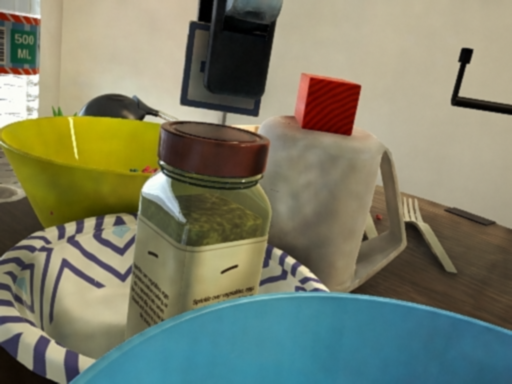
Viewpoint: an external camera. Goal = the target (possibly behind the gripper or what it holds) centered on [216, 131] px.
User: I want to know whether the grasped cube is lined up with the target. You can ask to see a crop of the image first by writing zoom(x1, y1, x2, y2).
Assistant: zoom(110, 20, 340, 250)
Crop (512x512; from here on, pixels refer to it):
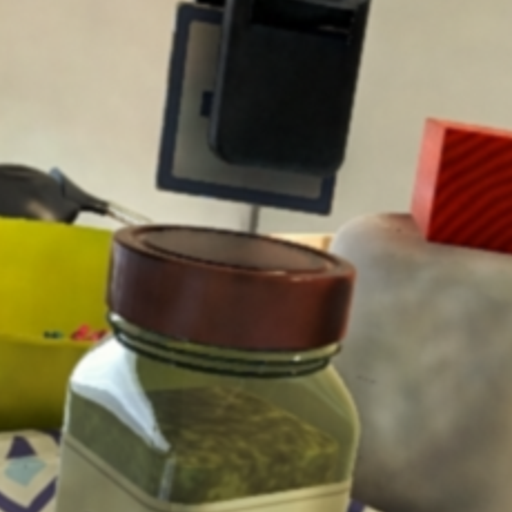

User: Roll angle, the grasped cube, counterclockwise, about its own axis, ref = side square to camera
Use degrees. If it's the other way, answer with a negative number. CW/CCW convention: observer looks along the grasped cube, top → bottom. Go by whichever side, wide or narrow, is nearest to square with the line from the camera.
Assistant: 2

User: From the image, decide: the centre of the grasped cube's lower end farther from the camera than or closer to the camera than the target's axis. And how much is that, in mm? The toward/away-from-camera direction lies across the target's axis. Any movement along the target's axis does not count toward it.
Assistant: Hard to tell from this view: probably between 3.0 mm farther and 13.0 mm farther. A closer look or another angle would help.
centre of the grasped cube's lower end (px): (242, 194)
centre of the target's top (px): (236, 248)
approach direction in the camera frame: [-0.15, 0.95, 0.28]
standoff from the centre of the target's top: 8.9 mm
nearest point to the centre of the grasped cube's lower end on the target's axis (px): (242, 198)
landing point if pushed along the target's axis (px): (235, 243)
